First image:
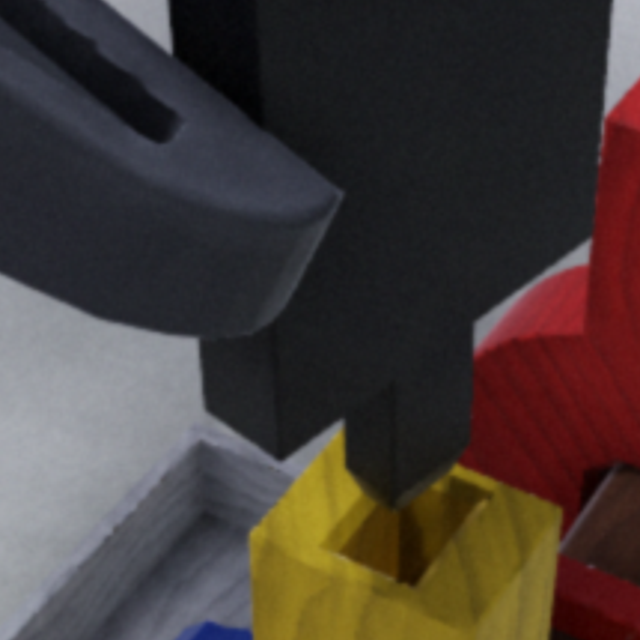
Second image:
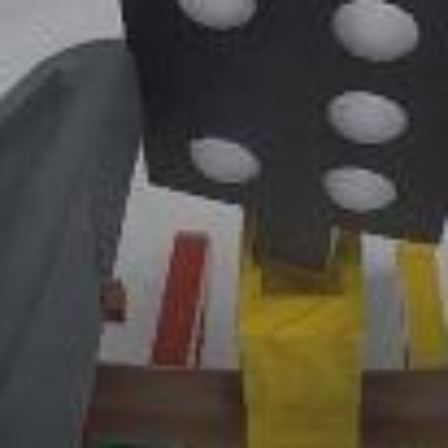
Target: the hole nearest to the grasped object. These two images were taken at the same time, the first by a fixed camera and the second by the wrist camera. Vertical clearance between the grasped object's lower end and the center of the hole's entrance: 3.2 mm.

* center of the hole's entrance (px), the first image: (407, 519)
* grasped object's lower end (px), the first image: (407, 482)
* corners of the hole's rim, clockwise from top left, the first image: (399, 459), (484, 494), (416, 584), (328, 545)
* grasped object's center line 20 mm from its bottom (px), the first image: (408, 260)
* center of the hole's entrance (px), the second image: (301, 267)
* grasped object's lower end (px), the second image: (297, 257)
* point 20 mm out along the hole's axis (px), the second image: (298, 179)
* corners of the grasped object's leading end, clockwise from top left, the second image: (271, 236), (332, 249), (323, 278), (261, 265)
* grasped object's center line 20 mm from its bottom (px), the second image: (299, 166)
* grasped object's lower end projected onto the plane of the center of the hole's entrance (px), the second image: (297, 270)
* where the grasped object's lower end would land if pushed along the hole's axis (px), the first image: (406, 515)
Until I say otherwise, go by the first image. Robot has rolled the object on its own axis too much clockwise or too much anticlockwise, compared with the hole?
clockwise
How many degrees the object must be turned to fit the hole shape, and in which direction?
14° counterclockwise
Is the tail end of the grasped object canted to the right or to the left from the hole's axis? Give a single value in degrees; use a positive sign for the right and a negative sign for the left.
-1
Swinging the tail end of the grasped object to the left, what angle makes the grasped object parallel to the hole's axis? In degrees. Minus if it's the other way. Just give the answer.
-1
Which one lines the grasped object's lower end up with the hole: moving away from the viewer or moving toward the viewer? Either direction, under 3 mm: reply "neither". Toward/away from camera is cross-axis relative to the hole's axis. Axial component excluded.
neither
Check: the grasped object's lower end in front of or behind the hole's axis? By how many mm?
0.5 mm behind
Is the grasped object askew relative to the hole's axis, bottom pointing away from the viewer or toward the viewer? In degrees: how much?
1° away
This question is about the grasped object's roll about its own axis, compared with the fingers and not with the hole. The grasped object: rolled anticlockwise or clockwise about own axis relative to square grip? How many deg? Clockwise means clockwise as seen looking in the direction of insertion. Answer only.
15° clockwise
